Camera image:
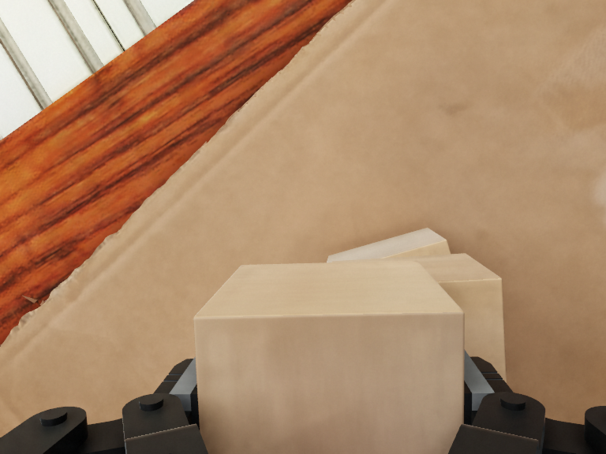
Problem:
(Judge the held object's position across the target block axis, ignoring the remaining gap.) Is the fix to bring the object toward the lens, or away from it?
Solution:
Away from the lens, 10.3 mm.
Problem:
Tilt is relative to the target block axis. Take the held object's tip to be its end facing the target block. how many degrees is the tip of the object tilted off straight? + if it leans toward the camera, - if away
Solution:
+2°
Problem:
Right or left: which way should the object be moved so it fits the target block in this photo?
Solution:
right
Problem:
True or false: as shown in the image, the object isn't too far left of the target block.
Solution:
False
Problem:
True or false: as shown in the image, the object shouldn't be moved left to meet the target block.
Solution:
True
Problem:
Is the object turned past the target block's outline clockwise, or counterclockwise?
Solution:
clockwise
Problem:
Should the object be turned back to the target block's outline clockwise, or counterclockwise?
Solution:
counterclockwise
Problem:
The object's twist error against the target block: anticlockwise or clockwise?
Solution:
The twist error is clockwise.
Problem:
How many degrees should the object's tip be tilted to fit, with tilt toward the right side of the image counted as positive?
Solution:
3°
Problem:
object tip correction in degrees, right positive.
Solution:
3
